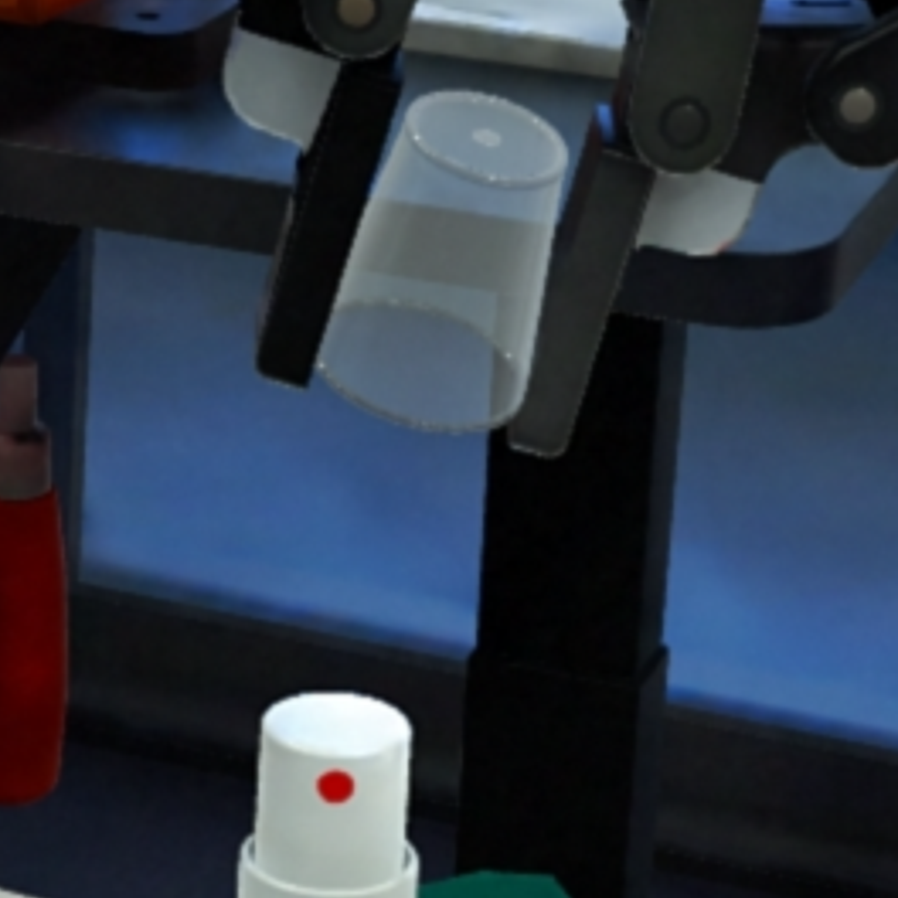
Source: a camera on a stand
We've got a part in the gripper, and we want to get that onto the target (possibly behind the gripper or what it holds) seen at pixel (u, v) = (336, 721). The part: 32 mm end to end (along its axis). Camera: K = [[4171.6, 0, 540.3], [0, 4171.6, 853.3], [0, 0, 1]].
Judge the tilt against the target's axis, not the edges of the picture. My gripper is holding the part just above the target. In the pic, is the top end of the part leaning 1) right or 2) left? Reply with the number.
1
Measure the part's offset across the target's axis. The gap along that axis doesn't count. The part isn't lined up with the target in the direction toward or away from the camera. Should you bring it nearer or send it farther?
Nearer
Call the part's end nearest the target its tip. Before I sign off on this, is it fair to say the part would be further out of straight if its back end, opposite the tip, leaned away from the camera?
No
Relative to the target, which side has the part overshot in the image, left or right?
Right
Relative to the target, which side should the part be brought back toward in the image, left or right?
Left
